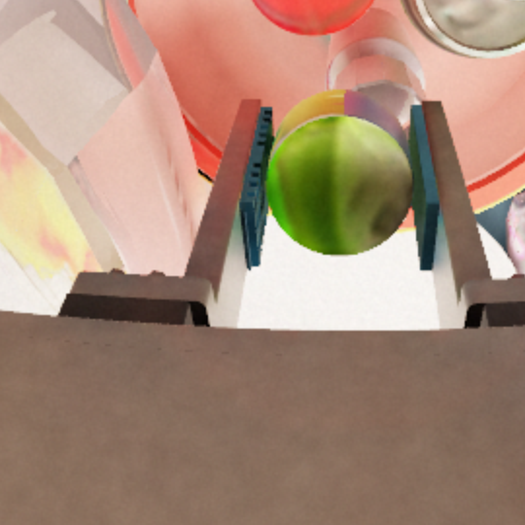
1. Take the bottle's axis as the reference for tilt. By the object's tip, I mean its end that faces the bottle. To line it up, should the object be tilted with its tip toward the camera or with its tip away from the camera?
Tilt it 10.8° with its tip toward the camera.

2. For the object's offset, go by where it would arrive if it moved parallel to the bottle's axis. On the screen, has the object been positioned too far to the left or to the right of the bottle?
It has been positioned too far to the left.

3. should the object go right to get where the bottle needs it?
yes
